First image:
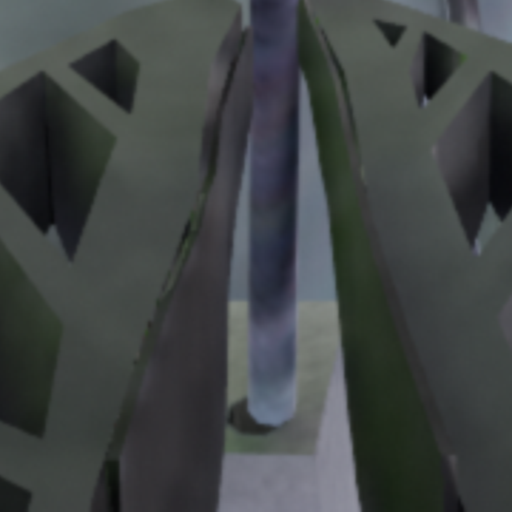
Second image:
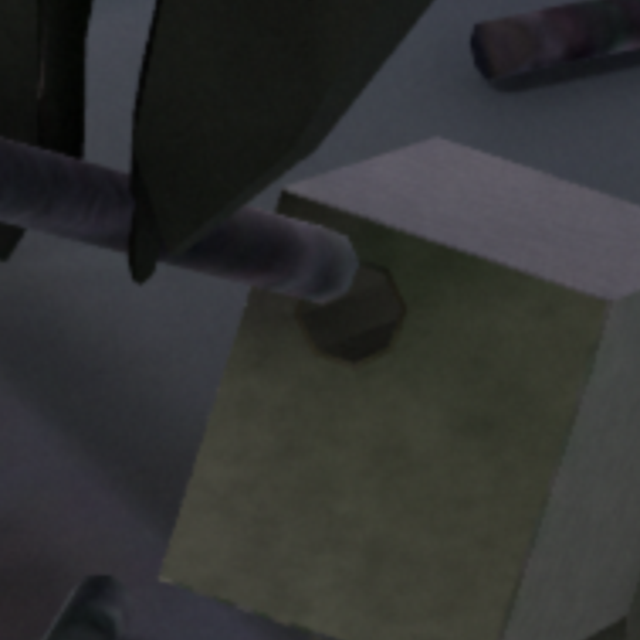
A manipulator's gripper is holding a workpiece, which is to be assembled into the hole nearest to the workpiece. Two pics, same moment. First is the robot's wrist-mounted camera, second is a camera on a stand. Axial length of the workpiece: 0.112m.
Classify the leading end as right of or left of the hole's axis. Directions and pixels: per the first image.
right
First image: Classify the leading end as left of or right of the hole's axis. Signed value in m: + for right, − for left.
0.001
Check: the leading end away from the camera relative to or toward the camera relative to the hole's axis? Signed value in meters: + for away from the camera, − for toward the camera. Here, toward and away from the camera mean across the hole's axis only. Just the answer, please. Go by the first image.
-0.003
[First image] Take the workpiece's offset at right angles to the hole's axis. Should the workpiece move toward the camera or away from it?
away
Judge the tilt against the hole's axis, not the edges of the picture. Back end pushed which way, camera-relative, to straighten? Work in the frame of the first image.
Away from the camera.
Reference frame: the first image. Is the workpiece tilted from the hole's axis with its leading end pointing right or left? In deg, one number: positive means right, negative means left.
-6
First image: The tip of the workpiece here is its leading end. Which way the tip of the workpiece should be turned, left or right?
It should be turned to the right.
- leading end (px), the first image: (272, 406)
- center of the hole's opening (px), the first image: (258, 414)
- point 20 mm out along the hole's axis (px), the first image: (237, 226)
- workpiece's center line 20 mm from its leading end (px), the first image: (273, 231)
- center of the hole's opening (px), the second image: (350, 311)
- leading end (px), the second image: (321, 265)
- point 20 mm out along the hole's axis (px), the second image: (274, 341)
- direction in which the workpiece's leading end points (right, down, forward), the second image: [0.45, 0.04, 0.89]
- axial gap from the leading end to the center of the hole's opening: 0.003 m
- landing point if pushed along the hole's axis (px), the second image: (331, 261)
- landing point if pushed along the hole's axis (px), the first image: (274, 431)
